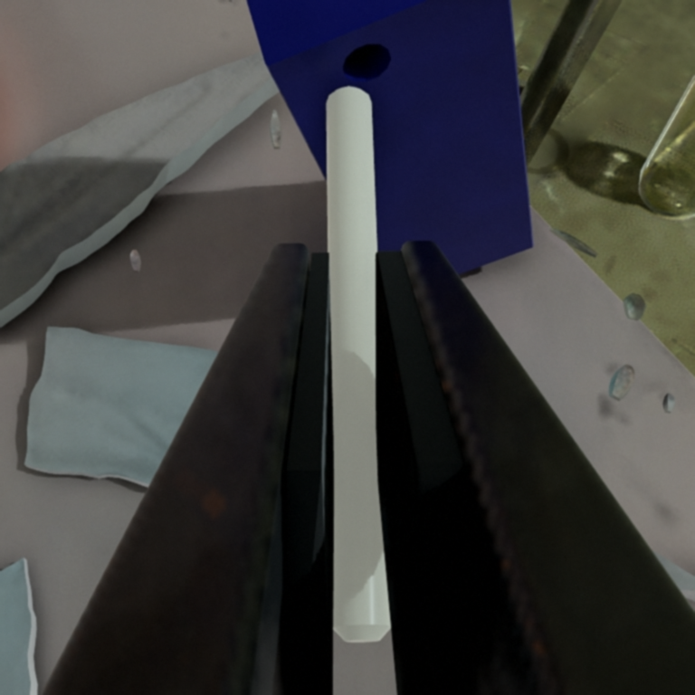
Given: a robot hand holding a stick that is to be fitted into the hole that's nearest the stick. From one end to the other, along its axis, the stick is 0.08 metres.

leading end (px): [348, 95]
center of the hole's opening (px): [366, 63]
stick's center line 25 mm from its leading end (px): [352, 233]
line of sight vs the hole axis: 48 deg
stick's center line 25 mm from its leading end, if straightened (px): [393, 226]
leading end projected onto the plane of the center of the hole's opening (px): [342, 77]
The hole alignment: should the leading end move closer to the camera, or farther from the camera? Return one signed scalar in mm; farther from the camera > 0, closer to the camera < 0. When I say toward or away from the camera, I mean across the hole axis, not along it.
-1
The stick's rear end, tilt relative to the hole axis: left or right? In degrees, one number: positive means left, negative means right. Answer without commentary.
+14
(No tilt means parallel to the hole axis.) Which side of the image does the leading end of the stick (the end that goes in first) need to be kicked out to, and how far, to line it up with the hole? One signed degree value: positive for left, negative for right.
14°
